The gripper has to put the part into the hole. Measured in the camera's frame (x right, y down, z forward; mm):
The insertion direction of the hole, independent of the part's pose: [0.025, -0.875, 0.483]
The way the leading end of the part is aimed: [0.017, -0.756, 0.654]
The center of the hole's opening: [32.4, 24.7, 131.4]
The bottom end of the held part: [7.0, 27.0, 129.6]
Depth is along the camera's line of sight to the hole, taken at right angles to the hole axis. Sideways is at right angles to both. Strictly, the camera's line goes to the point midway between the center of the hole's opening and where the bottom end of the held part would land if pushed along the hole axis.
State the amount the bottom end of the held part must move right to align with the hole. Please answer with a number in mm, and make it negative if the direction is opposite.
+24.9
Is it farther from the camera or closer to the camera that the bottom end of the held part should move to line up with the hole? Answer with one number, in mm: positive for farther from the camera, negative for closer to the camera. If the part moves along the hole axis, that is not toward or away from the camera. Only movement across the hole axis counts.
+4.1
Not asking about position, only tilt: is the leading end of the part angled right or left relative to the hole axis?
left
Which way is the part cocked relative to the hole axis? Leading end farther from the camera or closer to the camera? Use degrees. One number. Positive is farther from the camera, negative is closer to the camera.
+12
